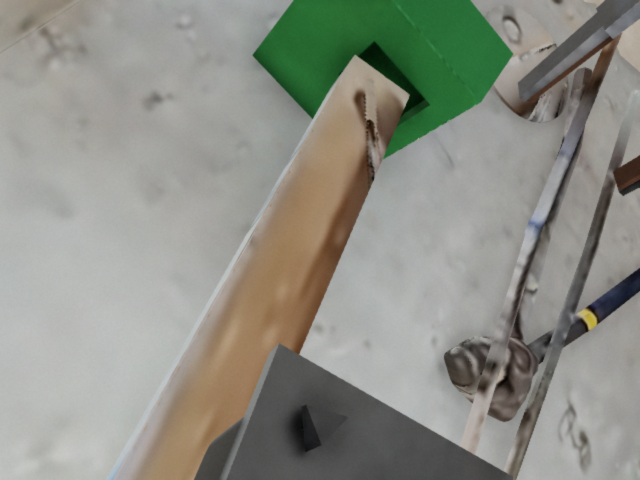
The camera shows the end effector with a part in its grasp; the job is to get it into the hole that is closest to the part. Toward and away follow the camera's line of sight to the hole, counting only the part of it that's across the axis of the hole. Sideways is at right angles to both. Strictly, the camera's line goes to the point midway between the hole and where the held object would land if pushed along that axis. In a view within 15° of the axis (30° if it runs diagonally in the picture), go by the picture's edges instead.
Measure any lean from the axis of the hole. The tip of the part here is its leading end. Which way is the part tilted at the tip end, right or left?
Left
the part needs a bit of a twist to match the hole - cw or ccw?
cw
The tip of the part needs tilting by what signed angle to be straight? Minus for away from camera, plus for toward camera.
+7°
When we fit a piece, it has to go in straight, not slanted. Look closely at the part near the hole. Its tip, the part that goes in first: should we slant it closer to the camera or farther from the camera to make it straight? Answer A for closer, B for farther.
A
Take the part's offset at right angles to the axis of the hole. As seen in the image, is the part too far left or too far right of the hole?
Too far left
